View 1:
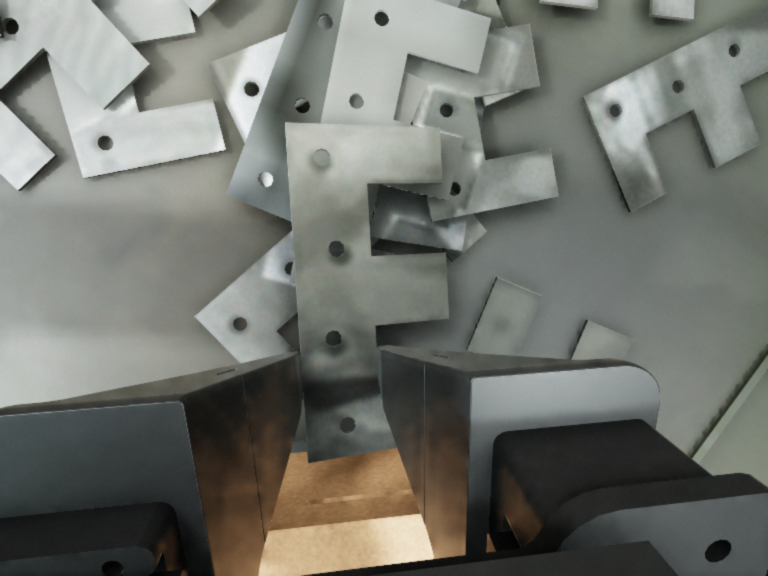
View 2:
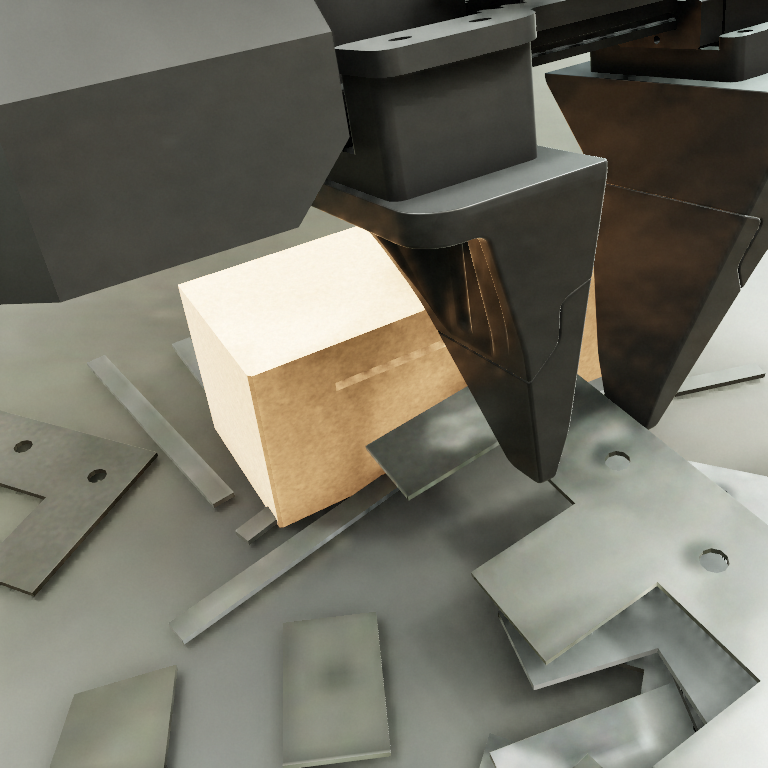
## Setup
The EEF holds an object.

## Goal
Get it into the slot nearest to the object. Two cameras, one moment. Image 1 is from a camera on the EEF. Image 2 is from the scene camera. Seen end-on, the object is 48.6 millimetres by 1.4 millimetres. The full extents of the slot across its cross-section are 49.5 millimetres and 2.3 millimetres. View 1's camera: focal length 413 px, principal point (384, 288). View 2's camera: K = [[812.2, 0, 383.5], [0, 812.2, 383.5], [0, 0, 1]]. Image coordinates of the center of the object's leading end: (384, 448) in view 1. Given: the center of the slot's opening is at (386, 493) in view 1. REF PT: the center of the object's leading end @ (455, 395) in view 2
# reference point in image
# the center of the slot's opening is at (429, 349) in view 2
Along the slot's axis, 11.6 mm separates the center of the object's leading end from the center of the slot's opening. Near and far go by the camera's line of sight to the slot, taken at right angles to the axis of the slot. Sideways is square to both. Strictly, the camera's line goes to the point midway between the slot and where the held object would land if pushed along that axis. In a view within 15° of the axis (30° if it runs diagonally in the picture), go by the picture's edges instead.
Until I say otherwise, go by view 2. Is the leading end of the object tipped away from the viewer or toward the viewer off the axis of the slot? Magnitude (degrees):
Toward, 2 degrees
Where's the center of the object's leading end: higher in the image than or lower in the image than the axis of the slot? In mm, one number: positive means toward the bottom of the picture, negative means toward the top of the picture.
3.7
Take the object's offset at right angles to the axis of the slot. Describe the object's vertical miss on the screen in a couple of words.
Too far down
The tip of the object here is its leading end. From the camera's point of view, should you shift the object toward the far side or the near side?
The near side
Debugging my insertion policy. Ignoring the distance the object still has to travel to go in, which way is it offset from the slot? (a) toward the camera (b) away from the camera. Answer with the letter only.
b
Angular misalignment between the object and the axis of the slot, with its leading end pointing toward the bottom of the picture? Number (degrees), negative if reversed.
-1
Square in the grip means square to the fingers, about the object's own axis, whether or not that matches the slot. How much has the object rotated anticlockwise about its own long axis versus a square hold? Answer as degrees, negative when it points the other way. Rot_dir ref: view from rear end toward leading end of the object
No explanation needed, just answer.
9
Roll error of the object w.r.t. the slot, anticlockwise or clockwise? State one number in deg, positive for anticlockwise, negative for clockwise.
9
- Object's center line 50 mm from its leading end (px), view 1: (375, 293)
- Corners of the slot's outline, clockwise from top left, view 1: (306, 500), (463, 483), (465, 487), (305, 504)
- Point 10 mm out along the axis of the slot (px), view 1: (385, 463)
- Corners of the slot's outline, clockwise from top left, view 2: (335, 383), (514, 311), (513, 318), (336, 391)
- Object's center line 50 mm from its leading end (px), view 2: (607, 541)
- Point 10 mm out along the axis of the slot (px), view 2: (453, 370)
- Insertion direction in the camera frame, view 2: [-0.50, -0.51, 0.70]
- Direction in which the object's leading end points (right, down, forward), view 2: [-0.51, -0.54, 0.67]
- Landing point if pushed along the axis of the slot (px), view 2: (428, 369)
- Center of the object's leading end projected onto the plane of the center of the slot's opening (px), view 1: (386, 483)
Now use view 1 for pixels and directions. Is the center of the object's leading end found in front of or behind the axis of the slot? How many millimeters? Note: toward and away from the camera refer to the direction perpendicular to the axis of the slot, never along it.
Behind, 5.9 mm
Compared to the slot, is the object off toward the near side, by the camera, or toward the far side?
Toward the far side, 5.9 mm.
